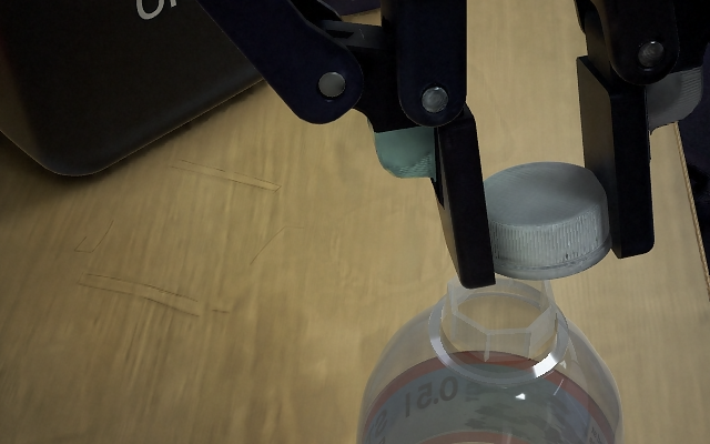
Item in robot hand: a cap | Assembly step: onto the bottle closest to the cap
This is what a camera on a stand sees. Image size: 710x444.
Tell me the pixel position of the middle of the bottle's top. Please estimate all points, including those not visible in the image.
(501, 294)
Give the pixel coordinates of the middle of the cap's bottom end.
(542, 242)
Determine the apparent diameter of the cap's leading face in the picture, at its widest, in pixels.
140
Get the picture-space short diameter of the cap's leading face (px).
73
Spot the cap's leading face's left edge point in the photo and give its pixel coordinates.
(474, 245)
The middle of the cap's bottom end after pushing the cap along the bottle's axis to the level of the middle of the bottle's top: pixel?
(539, 273)
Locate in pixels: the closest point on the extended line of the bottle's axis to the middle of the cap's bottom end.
(504, 263)
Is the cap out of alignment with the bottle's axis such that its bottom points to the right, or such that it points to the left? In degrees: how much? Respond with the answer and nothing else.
10.1° right
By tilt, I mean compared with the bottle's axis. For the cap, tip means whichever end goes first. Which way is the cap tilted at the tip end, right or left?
Right
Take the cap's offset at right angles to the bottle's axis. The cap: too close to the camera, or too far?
Too far
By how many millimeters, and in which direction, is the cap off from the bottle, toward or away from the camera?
8 mm away from the camera
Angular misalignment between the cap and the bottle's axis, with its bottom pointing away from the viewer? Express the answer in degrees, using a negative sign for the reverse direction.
-11.0
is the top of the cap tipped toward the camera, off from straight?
no
